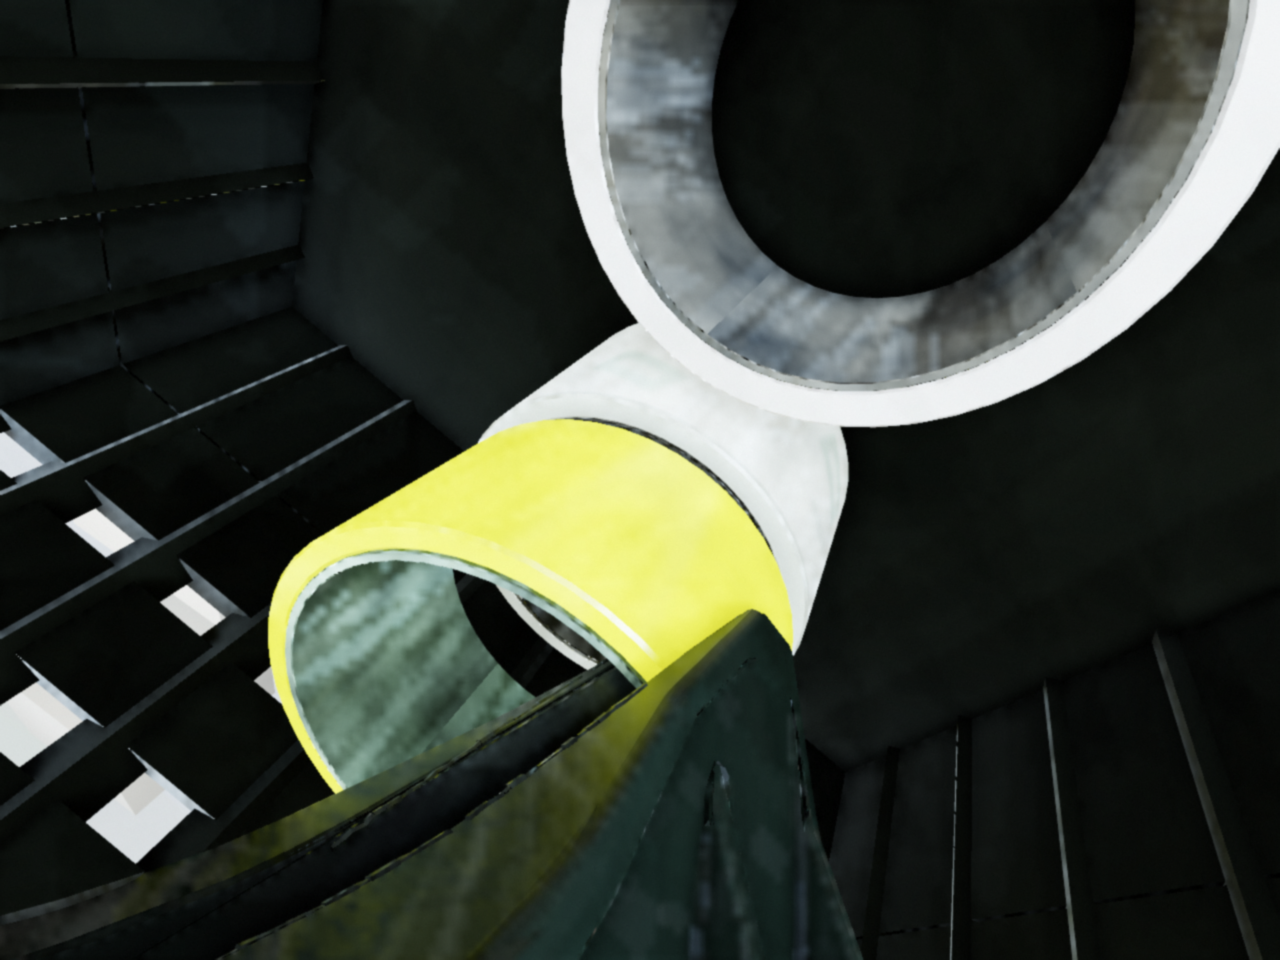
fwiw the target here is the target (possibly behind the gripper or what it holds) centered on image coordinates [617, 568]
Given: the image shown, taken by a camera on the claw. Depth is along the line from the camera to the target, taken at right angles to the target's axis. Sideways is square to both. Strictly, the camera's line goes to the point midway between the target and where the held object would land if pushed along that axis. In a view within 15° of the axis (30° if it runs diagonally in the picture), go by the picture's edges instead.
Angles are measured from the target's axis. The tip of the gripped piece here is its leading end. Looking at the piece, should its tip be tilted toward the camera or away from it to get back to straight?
toward
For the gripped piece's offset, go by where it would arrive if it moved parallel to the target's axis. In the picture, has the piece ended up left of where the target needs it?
No
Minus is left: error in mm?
0.7 mm
